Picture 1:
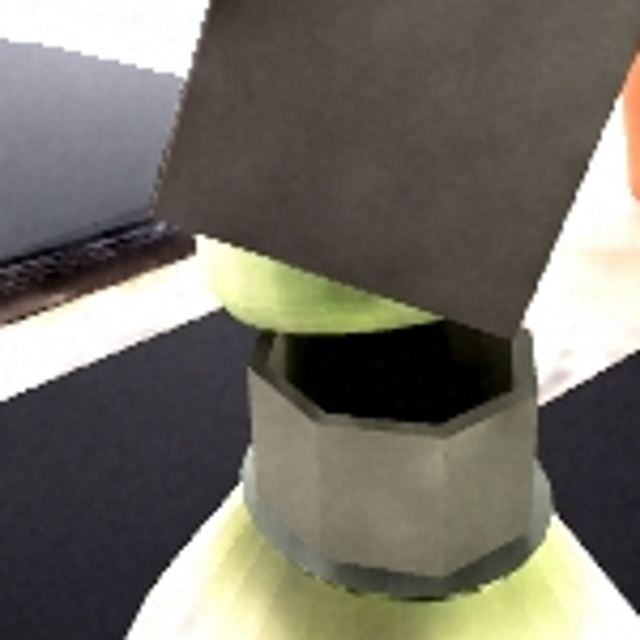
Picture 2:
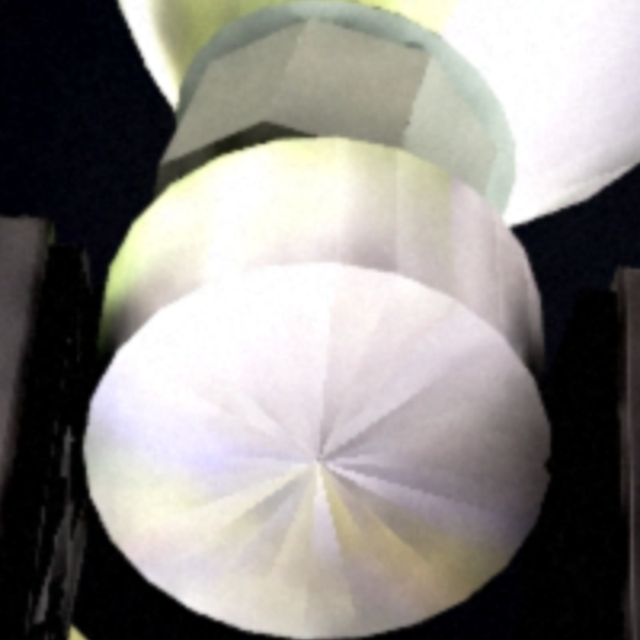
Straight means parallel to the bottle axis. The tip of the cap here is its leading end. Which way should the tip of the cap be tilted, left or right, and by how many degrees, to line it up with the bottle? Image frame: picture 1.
Left, 10 degrees
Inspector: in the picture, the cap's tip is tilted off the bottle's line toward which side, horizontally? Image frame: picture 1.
Right
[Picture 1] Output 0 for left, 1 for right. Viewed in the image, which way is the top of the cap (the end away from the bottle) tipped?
0
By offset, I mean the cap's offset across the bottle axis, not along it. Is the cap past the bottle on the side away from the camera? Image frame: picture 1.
Yes
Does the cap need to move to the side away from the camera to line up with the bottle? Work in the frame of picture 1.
No
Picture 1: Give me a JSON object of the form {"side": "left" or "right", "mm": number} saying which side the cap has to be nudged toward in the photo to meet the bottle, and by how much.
{"side": "right", "mm": 1}
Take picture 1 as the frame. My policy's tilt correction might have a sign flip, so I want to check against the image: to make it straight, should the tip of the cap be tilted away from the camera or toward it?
The tip should be tilted away from the camera.
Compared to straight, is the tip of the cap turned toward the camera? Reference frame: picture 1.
Yes
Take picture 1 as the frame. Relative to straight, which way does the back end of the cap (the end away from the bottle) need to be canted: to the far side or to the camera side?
Camera side
